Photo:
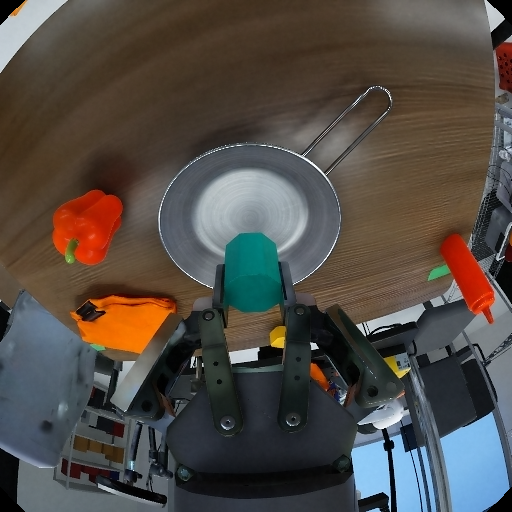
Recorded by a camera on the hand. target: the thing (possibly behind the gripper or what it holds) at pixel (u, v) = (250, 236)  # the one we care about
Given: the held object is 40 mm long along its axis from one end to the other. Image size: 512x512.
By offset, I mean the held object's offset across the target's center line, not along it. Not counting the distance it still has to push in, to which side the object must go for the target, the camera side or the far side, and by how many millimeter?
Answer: To the camera side, 12.2 mm.
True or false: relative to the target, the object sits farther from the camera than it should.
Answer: True
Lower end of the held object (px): (251, 253)
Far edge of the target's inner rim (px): (253, 293)
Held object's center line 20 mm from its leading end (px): (252, 272)
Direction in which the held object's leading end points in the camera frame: [-0.04, -0.67, 0.75]
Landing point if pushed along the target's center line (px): (251, 248)
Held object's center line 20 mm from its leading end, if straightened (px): (252, 272)
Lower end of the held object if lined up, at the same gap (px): (250, 240)
